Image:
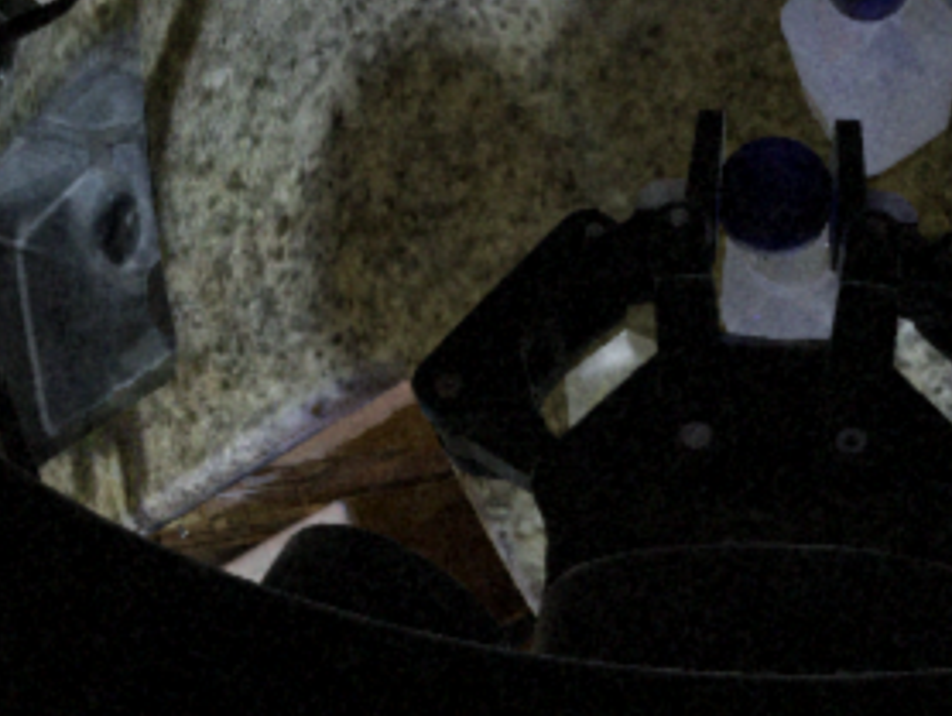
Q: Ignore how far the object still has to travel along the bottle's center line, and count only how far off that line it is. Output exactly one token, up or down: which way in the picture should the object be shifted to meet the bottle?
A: down

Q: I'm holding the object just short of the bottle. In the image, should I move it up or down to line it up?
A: down

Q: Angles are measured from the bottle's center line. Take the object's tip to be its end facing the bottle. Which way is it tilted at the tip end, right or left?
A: left
